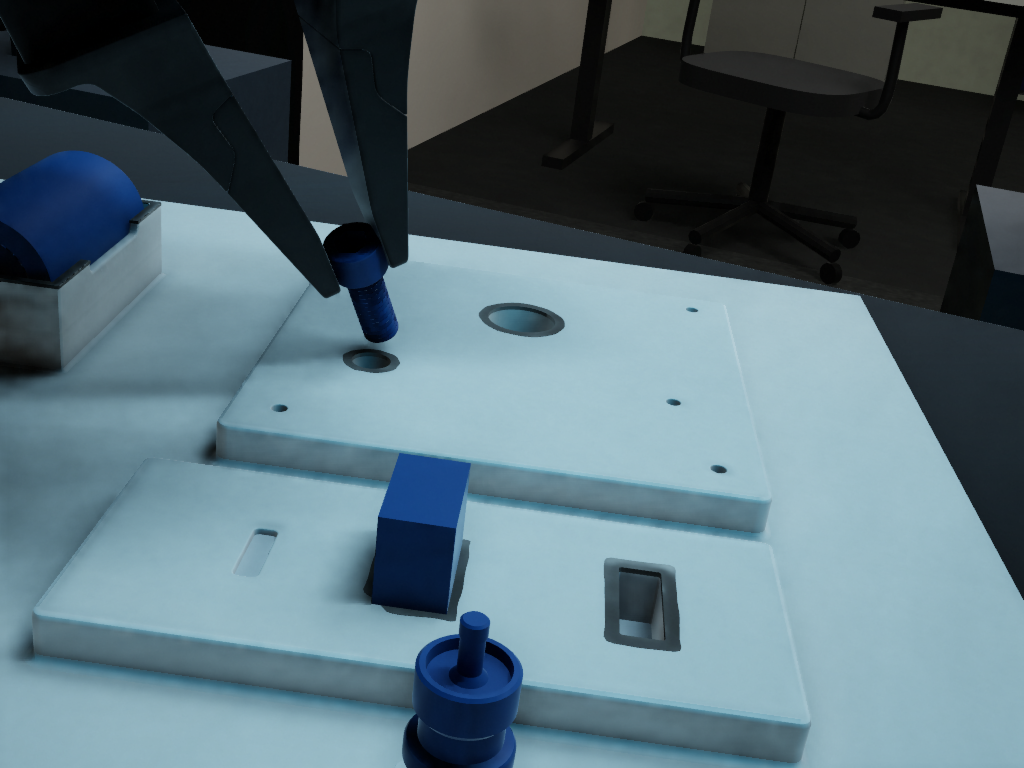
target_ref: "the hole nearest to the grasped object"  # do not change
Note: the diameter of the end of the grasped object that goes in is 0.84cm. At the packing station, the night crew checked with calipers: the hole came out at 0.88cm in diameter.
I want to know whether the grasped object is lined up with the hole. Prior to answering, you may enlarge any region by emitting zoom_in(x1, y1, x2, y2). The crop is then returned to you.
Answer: zoom_in(290, 230, 500, 440)
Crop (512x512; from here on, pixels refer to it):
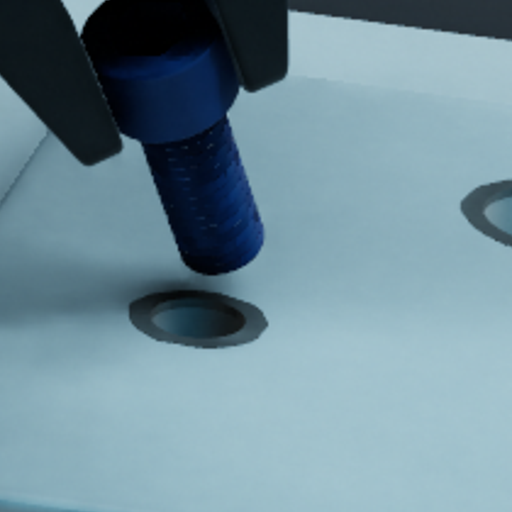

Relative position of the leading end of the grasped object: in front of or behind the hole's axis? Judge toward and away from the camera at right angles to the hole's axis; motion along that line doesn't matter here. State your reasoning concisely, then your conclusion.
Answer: Lower end at (223, 246), hole at (198, 318)
Gap along the axis ≈ 4.0 mm
Pushed straight in, it lands at (220, 284)
Its miss has a component of 35.2 px away from the viewer
Scale that way ≈ 4.34 px/mm
Offset = 35.2 / 4.34 = 8.1 mm
=> Behind

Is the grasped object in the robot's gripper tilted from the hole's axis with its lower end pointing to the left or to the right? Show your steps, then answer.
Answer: Lower end at (223, 246)
20 mm back along its center line: (173, 98)
If it were straight, that would be at (239, 46)
The difference has a component of 61.4 px to the left
At about 11.11 px/mm, that's 61.4 / 11.11 = 5.5 mm
Its top leans asin(5.5 / 20) = 16° that way, so its lower end points to the right
=> Right

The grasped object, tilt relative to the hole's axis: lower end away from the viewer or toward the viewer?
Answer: Away
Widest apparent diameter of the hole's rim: 96 px
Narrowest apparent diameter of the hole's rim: 39 px
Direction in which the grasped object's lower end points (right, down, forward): [0.14, 0.63, 0.77]
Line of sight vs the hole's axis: 66°
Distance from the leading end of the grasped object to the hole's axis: 8.3 mm
